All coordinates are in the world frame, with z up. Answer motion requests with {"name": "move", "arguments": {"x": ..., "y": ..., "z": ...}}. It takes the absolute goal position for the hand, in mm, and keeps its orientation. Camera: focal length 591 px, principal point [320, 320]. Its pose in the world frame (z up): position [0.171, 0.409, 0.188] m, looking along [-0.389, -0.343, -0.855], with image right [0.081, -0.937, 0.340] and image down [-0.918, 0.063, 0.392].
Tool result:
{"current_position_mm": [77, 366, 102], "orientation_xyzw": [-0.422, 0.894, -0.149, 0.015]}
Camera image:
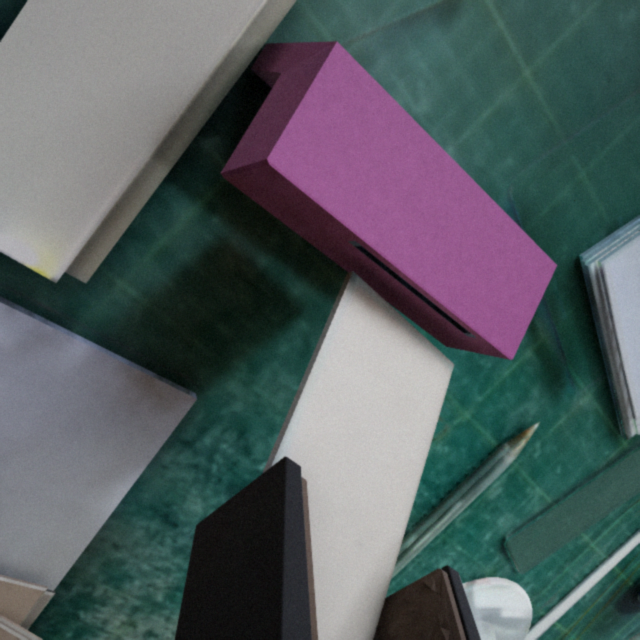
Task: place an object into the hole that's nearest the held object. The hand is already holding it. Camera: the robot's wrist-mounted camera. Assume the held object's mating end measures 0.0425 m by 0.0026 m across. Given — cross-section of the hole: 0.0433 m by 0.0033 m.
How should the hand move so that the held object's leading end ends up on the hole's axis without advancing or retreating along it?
{"name": "move", "arguments": {"x": 84, "y": 370, "z": 110}}
